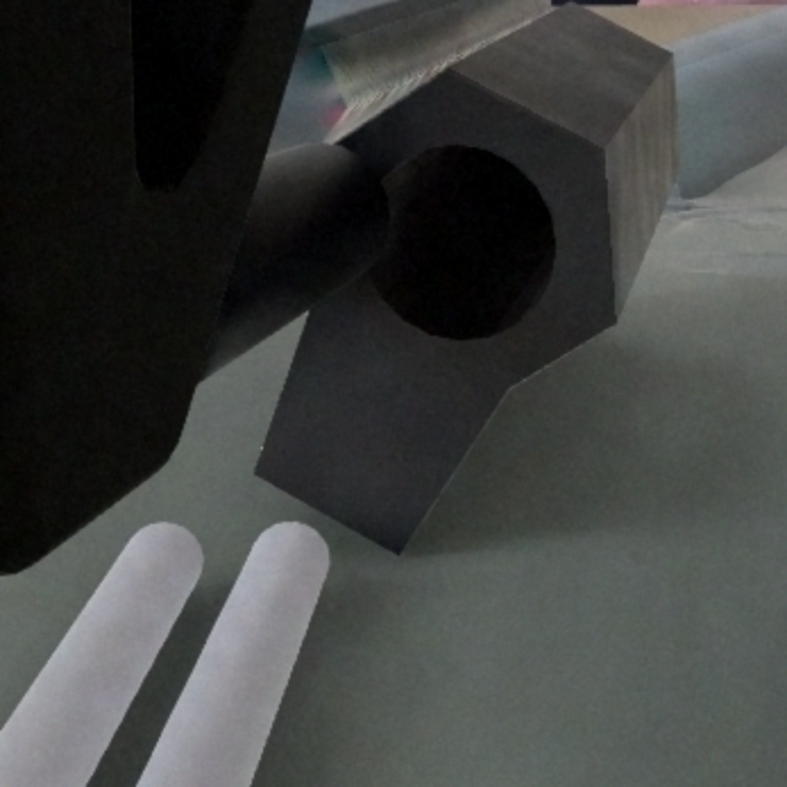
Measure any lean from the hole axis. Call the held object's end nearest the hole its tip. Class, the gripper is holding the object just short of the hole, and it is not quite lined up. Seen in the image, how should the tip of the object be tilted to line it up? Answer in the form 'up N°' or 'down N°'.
up 5°
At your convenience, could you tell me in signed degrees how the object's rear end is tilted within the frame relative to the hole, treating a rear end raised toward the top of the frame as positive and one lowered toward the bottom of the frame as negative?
+5°
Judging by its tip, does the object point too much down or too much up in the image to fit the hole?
down
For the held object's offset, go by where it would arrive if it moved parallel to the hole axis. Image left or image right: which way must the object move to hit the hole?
Image right
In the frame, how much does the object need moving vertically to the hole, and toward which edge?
3 mm, toward the bottom edge
